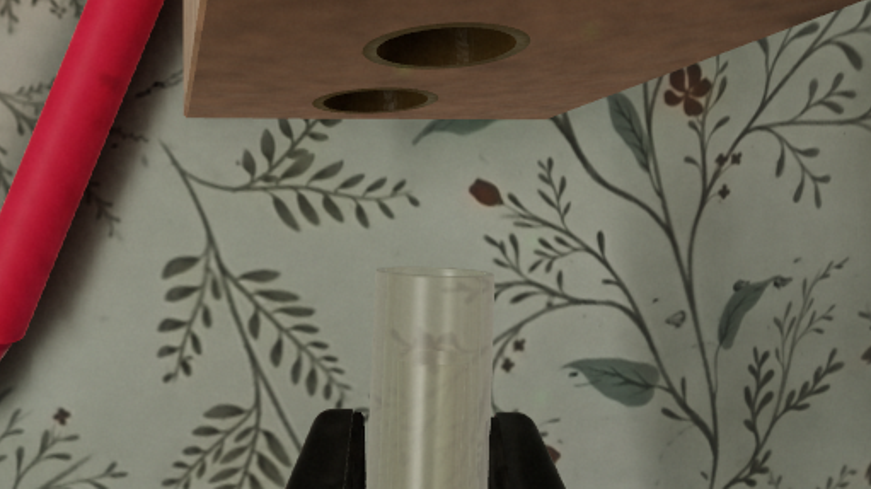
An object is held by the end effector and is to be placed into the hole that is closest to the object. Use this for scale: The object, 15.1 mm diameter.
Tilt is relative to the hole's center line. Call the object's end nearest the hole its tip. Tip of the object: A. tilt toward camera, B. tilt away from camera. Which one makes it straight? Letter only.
B

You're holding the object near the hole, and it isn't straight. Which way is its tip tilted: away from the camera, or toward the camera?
toward

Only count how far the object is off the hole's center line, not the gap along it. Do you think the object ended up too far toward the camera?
No

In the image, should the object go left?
No

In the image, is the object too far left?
Yes

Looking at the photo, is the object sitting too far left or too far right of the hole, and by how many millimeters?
Too far left, 3.2 mm

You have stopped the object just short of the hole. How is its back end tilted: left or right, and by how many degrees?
Left, 6°

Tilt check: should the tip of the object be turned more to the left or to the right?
left
